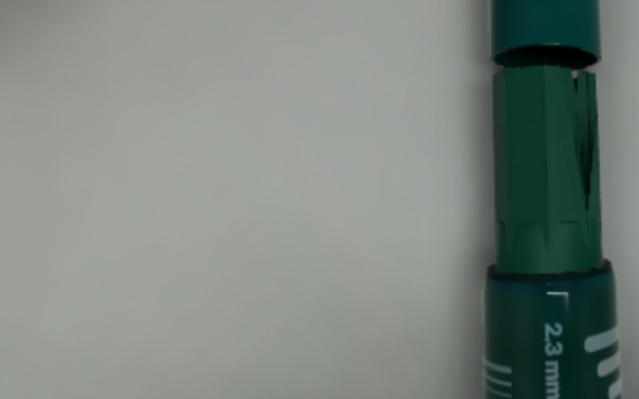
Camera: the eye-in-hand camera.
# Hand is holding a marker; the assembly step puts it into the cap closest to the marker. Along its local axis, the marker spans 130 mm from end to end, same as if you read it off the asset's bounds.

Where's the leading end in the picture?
(544, 74)

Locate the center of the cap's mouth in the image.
(545, 59)

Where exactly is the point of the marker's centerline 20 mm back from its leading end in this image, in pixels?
(548, 206)

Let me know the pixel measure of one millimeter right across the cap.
6.3

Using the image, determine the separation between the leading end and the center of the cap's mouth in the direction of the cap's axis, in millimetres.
3.4

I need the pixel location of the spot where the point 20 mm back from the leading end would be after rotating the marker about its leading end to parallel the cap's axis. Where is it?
(547, 207)

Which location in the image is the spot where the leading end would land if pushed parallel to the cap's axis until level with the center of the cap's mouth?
(544, 52)

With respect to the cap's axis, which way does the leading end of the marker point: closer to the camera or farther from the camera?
Closer

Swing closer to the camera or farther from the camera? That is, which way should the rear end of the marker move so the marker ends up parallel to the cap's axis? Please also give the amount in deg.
3° closer

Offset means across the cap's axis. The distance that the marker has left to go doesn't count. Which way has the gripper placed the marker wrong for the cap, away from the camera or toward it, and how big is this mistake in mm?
Toward the camera, 4.7 mm.

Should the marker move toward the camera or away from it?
away
